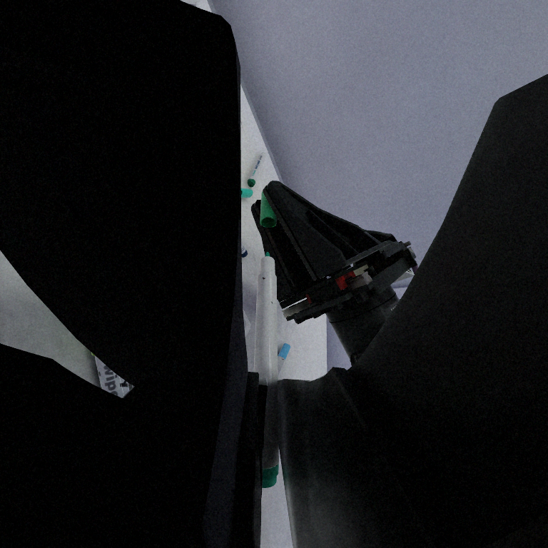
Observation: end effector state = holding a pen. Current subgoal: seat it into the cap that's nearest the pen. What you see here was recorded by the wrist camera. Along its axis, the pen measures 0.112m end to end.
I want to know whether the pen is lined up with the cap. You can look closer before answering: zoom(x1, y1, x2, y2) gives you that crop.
zoom(220, 210, 330, 320)
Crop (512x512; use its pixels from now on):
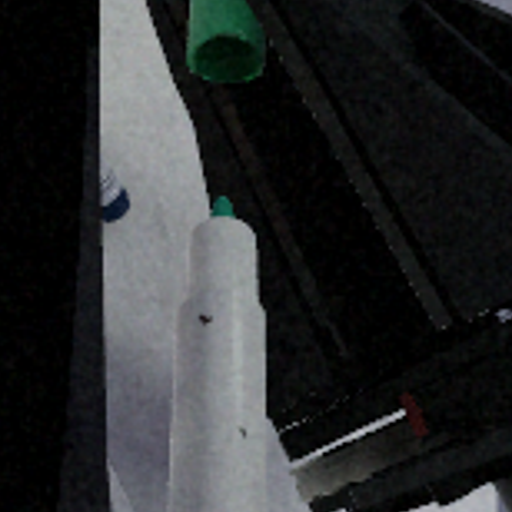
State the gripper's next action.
It's lined up and straight, so guide it straight in.
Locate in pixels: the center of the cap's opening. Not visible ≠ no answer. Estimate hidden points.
(226, 59)
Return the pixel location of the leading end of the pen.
(222, 197)
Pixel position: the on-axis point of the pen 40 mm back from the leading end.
(219, 466)
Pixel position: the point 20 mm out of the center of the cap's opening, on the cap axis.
(223, 164)
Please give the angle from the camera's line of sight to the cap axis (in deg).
47 degrees
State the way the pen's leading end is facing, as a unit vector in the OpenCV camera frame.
[0.00, -0.87, 0.49]
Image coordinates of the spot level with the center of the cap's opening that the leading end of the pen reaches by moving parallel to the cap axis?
(226, 60)
